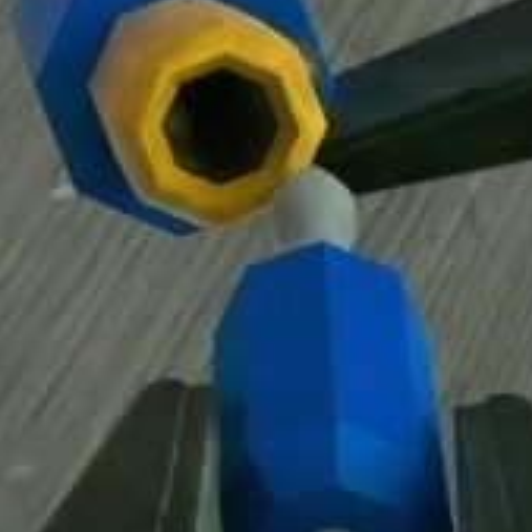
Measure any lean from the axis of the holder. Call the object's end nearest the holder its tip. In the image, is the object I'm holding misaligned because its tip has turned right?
Yes
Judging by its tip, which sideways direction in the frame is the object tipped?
Right
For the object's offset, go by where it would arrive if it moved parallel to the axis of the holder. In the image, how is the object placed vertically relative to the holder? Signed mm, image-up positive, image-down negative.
-2.5 mm
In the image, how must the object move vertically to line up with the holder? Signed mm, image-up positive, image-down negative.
+2.5 mm
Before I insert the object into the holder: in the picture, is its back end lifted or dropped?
Dropped
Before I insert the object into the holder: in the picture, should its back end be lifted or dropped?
Lifted
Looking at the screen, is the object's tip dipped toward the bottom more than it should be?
No
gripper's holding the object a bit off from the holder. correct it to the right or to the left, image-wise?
to the left
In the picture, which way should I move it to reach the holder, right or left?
left
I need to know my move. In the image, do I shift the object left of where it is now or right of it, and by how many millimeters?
Left of it, 4.4 mm
